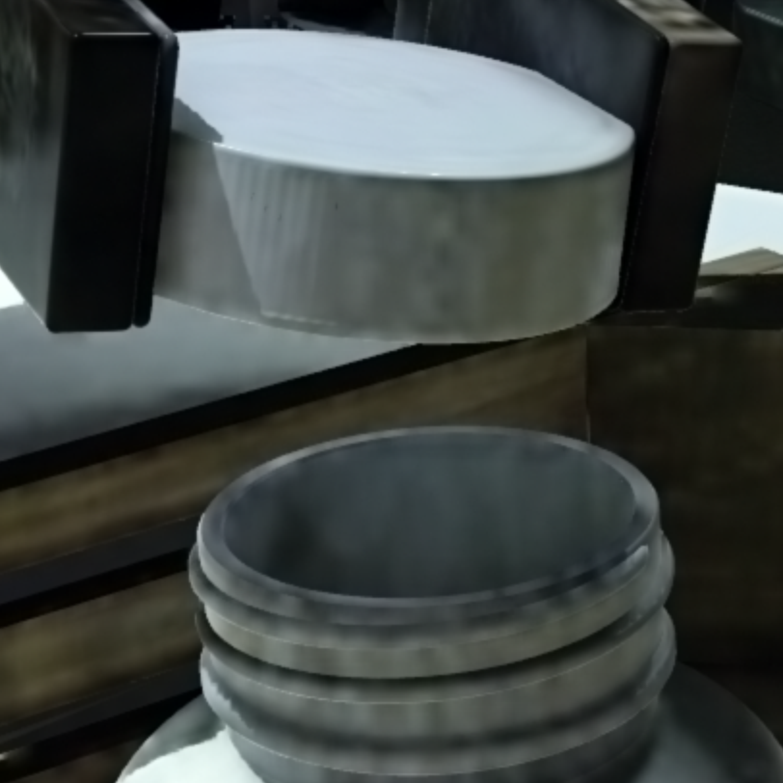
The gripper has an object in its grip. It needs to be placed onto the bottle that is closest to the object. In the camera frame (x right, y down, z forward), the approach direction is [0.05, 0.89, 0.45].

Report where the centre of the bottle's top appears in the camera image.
(430, 511)
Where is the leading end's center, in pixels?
(346, 253)
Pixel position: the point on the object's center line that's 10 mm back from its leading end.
(361, 119)
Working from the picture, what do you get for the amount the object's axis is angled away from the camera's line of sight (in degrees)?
73
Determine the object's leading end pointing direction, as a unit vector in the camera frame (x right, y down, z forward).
[-0.12, 0.90, 0.42]
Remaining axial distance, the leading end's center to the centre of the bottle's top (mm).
19.7 mm
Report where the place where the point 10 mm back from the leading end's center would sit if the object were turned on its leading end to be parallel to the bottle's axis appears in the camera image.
(336, 119)
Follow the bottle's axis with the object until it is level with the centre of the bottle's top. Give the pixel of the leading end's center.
(366, 502)
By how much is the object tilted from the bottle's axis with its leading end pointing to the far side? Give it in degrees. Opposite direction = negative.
-1
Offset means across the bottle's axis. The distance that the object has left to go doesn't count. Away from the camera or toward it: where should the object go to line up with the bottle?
Toward it
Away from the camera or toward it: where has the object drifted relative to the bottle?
Away from it
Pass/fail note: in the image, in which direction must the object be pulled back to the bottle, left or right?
Right
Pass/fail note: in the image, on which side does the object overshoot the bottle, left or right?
Left
